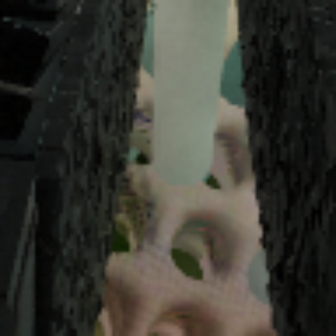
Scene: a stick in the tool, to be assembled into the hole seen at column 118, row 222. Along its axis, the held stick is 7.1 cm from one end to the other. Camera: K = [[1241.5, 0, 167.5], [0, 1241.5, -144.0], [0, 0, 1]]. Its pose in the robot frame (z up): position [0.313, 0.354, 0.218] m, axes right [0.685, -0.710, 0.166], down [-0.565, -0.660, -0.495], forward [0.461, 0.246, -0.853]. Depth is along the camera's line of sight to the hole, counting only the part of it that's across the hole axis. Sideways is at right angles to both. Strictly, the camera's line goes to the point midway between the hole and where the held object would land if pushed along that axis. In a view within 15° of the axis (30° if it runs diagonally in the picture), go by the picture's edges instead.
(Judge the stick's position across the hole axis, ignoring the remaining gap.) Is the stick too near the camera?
No
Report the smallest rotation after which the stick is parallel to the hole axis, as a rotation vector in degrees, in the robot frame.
[13, -2, 0]
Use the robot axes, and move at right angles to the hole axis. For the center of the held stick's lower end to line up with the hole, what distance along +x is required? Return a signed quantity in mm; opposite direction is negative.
-5.9
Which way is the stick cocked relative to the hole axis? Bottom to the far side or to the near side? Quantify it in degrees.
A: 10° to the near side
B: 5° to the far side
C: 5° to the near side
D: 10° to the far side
C
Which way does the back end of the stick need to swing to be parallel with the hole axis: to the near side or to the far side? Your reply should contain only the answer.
Near side
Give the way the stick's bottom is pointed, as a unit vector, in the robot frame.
[-0.03, -0.22, -0.97]
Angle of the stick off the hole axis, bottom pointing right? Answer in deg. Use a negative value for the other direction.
12
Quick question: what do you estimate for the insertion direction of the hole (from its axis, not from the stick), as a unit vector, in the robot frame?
[0.00, 0.00, -1.00]
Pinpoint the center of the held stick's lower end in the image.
x=181, y=160
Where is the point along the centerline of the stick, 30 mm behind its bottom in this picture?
x=189, y=40
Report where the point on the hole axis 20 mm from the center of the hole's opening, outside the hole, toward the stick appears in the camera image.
x=138, y=185
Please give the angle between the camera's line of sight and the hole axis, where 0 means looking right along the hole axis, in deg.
15°
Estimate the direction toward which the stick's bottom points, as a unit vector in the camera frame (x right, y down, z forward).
[-0.02, 0.65, 0.76]
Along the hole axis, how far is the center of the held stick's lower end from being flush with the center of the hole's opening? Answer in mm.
22.0 mm
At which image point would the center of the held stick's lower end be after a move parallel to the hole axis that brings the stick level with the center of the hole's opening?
x=155, y=203
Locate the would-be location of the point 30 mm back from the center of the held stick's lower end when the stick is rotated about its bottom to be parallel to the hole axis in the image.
x=228, y=84
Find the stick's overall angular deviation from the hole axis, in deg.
13°
